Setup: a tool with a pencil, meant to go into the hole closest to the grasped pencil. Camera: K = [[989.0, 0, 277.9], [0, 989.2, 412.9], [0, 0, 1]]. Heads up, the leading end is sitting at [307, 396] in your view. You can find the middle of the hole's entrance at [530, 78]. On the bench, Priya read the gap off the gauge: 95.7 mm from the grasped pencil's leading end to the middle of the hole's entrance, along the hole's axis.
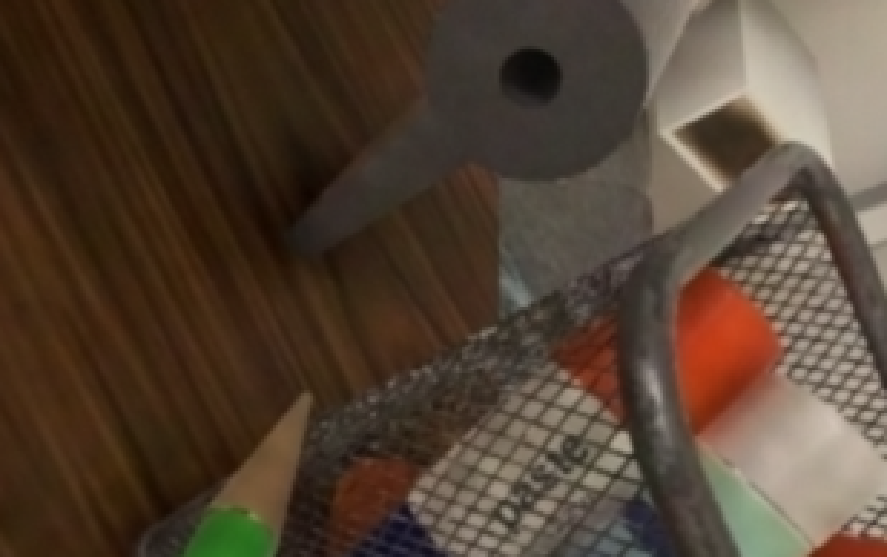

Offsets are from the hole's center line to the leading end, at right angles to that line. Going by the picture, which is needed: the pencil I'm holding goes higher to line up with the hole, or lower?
higher
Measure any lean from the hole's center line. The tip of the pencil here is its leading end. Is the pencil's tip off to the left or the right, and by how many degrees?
The left, 8°
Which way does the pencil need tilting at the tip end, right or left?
Right
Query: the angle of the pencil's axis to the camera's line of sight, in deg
42 deg
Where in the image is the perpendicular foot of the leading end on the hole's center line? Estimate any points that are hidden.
[316, 369]
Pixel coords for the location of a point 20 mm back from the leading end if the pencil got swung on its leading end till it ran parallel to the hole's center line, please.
[231, 501]
